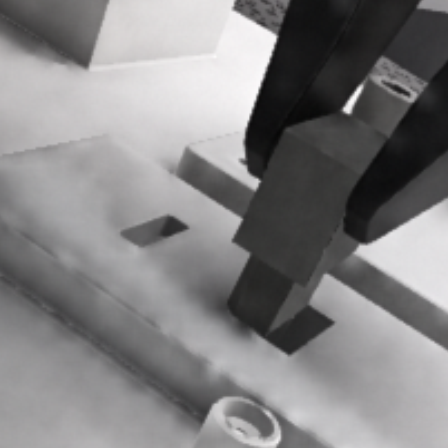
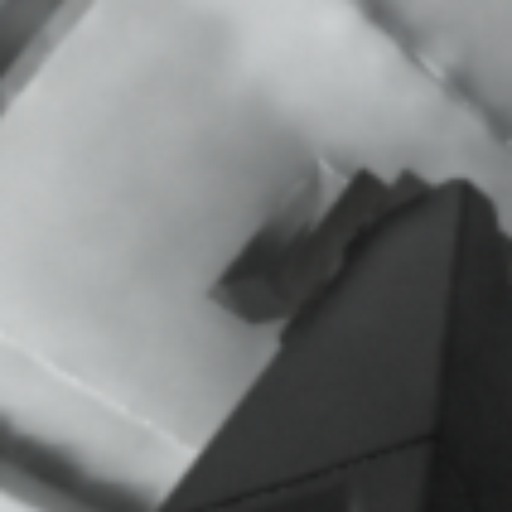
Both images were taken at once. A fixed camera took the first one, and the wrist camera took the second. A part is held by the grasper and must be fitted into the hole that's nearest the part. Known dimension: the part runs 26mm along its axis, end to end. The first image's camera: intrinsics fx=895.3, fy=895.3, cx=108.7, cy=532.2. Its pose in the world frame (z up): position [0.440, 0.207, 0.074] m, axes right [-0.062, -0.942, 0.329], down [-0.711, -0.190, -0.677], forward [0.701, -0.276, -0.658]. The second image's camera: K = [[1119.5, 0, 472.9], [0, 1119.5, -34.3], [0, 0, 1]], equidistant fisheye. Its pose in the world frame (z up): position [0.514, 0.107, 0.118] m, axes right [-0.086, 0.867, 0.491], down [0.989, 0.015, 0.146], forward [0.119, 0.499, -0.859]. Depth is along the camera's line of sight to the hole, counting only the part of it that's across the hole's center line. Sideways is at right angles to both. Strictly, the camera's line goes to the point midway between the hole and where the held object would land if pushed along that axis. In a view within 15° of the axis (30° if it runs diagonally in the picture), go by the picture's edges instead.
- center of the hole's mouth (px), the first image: (287, 320)
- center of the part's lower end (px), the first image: (265, 306)
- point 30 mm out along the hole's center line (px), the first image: (390, 133)
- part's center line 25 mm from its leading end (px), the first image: (347, 149)
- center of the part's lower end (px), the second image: (342, 247)
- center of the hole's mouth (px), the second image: (294, 252)
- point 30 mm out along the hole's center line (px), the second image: (422, 380)
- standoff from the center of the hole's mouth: 1.6 mm
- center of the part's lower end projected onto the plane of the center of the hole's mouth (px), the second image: (336, 242)
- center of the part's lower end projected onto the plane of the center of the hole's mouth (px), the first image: (260, 314)
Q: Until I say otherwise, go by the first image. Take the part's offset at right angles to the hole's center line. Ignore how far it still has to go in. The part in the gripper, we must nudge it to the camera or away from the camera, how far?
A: Away from the camera, 2.7 mm.
